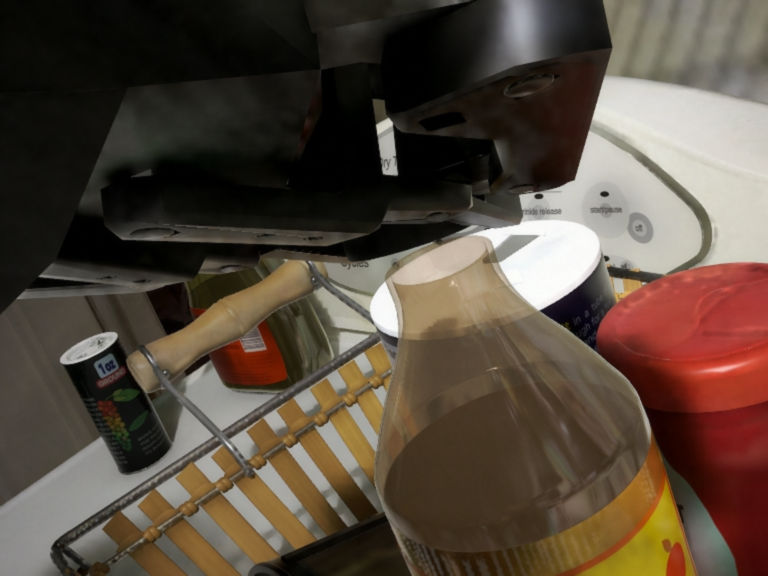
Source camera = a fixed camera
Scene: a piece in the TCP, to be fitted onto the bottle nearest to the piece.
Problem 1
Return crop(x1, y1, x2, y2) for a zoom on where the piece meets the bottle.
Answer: crop(280, 150, 550, 420)
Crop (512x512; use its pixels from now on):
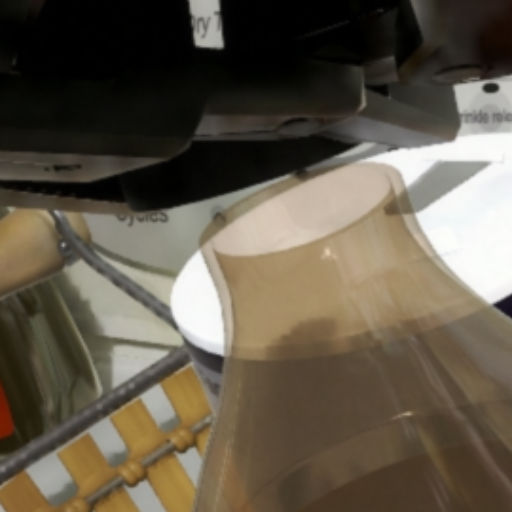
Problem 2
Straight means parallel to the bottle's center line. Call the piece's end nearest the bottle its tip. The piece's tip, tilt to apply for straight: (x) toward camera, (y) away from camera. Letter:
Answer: y
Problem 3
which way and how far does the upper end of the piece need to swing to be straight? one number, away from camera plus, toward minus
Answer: -12.0°
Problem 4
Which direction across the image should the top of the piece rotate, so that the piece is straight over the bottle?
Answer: Left
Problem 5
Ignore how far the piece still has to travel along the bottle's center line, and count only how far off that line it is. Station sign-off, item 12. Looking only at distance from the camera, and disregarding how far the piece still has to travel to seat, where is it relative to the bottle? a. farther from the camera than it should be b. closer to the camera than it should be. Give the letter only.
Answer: b
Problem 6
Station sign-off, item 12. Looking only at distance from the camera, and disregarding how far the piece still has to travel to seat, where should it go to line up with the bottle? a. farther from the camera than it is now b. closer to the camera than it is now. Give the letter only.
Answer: a
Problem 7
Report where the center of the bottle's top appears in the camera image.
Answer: [299, 208]
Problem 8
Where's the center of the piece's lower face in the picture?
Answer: [254, 170]
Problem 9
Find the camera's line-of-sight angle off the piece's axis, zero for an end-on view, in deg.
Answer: 83.8
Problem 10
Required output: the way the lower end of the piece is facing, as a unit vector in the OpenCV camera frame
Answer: [0.31, 0.94, 0.15]
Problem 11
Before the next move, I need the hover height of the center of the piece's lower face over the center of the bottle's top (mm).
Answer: 10.0
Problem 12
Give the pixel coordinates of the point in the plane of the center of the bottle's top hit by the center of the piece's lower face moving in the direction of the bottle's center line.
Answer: [281, 247]
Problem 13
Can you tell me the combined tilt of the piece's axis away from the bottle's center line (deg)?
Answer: 12.2
